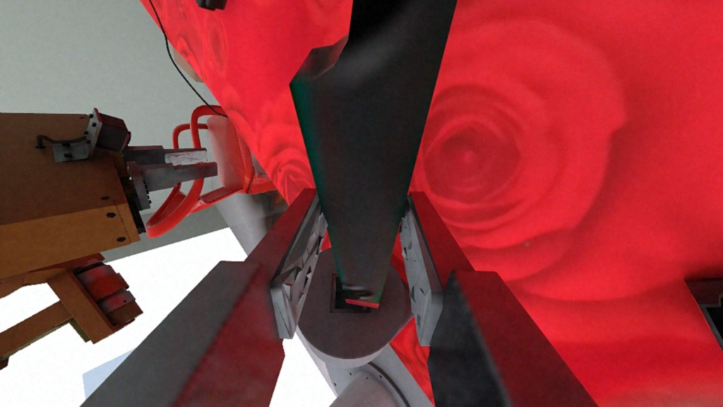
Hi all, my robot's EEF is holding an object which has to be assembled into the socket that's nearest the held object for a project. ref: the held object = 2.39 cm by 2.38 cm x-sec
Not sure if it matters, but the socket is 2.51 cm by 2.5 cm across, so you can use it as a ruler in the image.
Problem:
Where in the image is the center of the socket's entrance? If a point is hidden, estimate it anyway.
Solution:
[350, 292]

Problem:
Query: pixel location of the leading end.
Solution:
[364, 289]

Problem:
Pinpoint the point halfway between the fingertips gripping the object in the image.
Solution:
[363, 213]

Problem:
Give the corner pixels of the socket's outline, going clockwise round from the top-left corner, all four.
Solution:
[335, 276], [365, 277], [366, 309], [333, 309]

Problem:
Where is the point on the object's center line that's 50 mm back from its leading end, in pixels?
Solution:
[364, 266]

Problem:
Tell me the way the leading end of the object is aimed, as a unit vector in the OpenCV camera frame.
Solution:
[0.01, 0.58, 0.82]

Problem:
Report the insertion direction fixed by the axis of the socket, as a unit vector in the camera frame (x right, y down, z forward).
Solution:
[-0.07, 0.65, 0.76]

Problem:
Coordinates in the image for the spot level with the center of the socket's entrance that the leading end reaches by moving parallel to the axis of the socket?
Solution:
[363, 292]

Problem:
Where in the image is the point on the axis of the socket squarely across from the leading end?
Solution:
[350, 288]

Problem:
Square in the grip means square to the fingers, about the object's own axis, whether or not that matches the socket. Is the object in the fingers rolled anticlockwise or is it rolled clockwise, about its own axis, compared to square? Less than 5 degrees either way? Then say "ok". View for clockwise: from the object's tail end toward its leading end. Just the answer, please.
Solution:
clockwise

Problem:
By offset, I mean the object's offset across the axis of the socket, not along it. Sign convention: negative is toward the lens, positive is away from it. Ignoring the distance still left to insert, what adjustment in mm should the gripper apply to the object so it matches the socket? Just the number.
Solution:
-1.7

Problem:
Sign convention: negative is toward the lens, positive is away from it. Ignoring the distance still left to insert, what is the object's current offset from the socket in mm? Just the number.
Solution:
1.7

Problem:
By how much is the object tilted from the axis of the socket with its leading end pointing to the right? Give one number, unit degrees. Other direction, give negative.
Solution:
4

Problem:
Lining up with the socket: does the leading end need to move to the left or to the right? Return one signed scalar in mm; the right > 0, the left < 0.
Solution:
-10.5

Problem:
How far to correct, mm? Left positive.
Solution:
10.5 mm

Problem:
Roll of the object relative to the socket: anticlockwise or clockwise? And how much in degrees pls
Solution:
clockwise, 10 degrees

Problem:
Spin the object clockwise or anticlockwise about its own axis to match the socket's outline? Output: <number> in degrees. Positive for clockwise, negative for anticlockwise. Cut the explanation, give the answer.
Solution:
-10

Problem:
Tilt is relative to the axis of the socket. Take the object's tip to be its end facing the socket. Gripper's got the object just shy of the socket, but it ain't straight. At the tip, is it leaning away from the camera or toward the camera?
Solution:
Away

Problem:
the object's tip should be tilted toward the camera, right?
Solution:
yes
